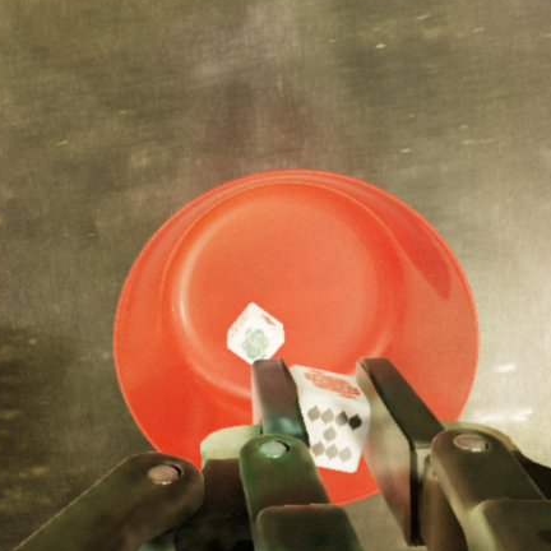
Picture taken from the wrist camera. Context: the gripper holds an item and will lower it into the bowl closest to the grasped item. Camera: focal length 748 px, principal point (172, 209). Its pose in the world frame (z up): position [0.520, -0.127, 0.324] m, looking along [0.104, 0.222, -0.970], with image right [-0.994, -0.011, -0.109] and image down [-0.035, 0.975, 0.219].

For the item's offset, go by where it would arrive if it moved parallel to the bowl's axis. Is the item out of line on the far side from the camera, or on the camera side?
On the camera side, 17.3 mm.
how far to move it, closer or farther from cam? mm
farther, 17.3 mm
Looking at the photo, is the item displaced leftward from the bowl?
No
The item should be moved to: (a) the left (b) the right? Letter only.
a
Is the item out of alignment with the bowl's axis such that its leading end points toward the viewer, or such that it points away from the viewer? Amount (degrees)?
1° away
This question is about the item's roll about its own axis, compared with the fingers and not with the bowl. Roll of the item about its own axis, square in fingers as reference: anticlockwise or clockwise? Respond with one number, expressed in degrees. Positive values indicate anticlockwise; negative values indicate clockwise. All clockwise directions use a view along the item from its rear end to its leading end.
-14
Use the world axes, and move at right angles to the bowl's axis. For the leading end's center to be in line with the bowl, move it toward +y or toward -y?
+y
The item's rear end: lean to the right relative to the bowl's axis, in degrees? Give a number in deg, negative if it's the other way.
+6
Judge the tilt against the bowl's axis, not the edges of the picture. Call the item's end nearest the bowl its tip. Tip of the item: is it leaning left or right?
Left.
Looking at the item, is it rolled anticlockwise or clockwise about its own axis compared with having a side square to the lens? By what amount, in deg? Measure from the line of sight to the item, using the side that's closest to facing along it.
35° clockwise
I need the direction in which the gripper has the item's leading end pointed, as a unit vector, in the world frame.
[0.10, 0.04, -0.99]
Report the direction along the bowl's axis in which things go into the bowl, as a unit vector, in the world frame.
[0.00, 0.00, -1.00]
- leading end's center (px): (315, 401)
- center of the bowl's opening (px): (290, 348)
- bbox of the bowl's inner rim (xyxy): [118, 174, 475, 506]
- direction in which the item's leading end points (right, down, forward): [0.01, -0.19, 0.98]
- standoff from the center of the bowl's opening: 71.8 mm
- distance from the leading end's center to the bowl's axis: 18.0 mm
